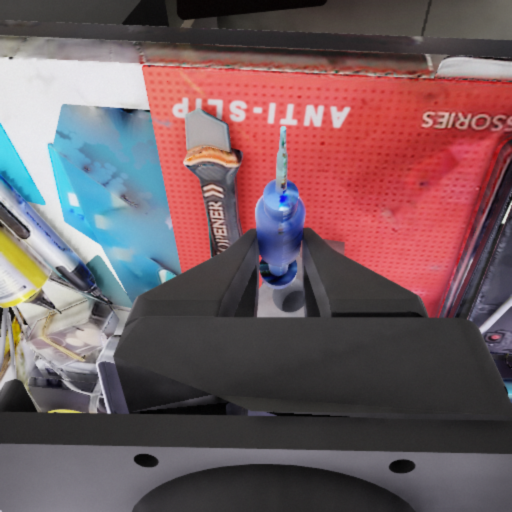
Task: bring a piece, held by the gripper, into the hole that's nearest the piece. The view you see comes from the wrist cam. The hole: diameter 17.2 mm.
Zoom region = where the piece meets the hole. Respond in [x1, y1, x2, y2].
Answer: [210, 200, 340, 330]
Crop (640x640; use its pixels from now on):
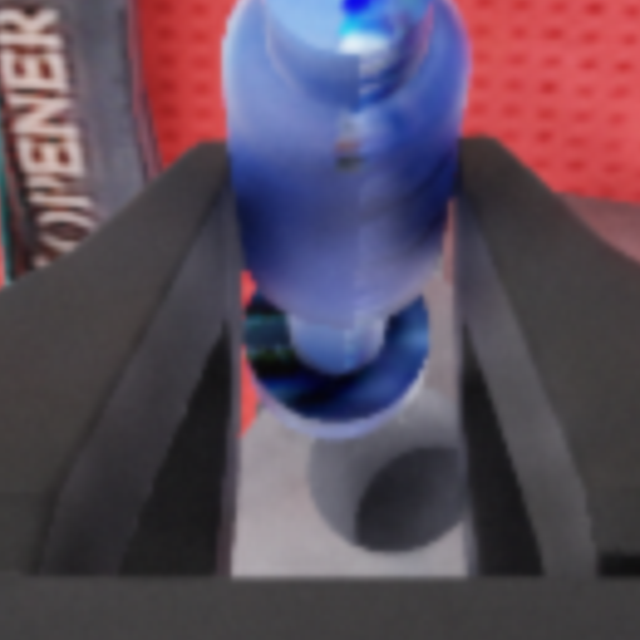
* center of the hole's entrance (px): (393, 466)
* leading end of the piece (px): (335, 354)
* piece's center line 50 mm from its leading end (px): (342, 166)
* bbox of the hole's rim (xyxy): [307, 382, 481, 553]
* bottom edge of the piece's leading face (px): (337, 442)
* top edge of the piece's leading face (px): (334, 268)
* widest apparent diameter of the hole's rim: 177 px
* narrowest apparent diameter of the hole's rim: 167 px
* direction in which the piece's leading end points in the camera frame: [0.04, 0.30, 0.95]
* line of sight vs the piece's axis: 15°
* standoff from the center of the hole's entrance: 18.5 mm
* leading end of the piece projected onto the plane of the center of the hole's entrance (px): (375, 412)

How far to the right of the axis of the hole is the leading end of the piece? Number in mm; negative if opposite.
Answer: -1.7

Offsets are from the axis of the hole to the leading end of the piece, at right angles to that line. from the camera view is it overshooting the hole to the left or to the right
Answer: to the left

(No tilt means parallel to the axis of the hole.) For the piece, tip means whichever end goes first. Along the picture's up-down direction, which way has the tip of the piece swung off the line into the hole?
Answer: Upward

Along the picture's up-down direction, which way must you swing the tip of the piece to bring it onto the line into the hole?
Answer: Downward

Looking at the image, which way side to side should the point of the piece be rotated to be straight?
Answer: Right

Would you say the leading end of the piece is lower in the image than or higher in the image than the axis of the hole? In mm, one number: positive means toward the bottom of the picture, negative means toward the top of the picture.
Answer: -5.7

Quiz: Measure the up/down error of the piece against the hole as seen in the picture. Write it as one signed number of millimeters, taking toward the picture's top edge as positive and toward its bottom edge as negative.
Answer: +5.7 mm
